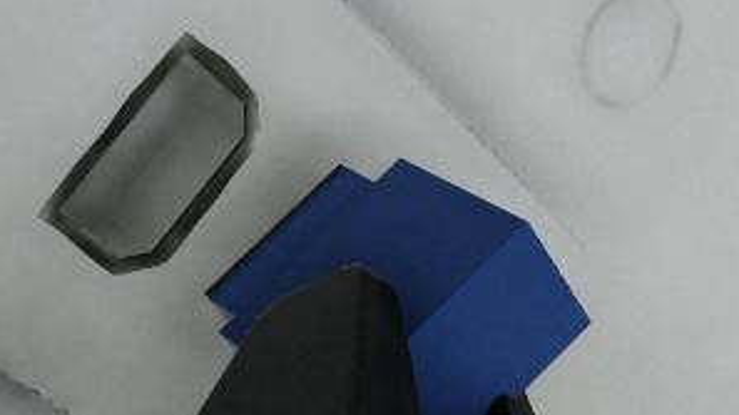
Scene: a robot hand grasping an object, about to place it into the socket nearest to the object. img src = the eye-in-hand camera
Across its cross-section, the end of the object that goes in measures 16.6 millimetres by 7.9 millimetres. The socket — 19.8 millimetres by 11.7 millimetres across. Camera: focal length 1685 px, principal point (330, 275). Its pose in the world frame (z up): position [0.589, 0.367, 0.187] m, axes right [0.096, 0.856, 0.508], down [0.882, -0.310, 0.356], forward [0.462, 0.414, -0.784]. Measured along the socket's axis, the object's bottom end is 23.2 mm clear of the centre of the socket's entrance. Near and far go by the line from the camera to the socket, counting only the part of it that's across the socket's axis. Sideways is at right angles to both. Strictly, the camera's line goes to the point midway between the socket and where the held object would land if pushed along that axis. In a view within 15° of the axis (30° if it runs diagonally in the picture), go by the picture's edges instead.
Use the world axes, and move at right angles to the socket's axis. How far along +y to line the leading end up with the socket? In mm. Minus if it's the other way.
-1.6
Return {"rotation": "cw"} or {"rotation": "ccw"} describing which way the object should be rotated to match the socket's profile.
{"rotation": "ccw"}
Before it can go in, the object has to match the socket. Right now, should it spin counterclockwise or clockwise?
counterclockwise
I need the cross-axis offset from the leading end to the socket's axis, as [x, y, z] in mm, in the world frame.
[-1.8, -1.6, 0.0]
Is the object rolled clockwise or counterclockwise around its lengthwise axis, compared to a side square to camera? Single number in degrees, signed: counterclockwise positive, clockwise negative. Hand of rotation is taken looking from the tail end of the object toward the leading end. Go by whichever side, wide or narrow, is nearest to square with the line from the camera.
-16
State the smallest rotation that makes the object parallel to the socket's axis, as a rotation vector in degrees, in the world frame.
[0, 2, 0]
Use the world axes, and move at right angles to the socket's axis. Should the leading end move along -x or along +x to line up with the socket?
-x
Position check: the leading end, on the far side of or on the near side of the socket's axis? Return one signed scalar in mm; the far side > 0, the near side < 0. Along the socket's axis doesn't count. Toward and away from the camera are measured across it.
2.4
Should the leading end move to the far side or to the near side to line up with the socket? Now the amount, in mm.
near side, 2.4 mm
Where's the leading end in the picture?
(295, 257)
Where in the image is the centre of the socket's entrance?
(162, 164)
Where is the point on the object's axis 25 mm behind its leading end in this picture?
(457, 362)
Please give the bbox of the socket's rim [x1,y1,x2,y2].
[61, 54, 247, 258]
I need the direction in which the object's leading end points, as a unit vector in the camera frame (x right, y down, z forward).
[-0.51, -0.33, 0.79]
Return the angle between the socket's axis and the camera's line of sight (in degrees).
32°
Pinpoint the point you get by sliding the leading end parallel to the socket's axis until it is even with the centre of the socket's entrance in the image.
(179, 176)
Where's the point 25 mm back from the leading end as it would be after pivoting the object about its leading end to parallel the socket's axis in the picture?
(456, 371)
